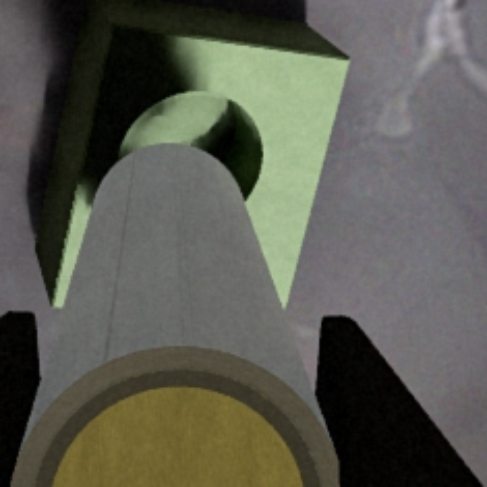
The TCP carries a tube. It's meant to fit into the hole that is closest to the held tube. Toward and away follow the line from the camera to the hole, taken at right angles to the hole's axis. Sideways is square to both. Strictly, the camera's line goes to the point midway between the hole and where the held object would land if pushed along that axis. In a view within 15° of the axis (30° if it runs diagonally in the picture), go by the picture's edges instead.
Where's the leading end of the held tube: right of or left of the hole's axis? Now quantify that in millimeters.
9.2 mm left
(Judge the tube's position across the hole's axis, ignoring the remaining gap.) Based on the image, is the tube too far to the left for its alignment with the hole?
Yes
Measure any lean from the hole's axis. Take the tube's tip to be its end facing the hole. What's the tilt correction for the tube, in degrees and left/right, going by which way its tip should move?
5° left
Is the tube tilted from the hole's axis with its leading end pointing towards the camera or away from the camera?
away
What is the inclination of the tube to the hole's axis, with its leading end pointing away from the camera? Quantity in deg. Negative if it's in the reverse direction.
19
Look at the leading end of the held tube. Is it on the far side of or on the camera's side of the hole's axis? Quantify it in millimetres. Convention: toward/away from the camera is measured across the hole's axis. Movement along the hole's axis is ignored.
1.7 mm to the far side
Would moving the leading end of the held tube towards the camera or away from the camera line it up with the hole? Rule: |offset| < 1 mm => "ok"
towards
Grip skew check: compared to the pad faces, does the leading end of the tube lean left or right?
left
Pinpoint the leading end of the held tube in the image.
(168, 220)
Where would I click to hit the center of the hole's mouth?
(191, 163)
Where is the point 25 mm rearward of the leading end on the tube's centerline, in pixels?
(169, 254)
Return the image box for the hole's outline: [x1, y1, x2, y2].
[116, 91, 262, 233]
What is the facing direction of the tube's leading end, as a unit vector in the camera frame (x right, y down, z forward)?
[-0.04, -0.02, 1.00]
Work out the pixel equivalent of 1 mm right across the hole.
5.1
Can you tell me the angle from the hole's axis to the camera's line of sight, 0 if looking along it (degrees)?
29
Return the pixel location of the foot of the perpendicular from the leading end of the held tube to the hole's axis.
(206, 186)
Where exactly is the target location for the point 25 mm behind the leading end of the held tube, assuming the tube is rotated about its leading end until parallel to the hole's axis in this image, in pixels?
(206, 287)
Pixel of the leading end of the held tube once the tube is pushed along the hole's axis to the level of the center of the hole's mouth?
(155, 195)
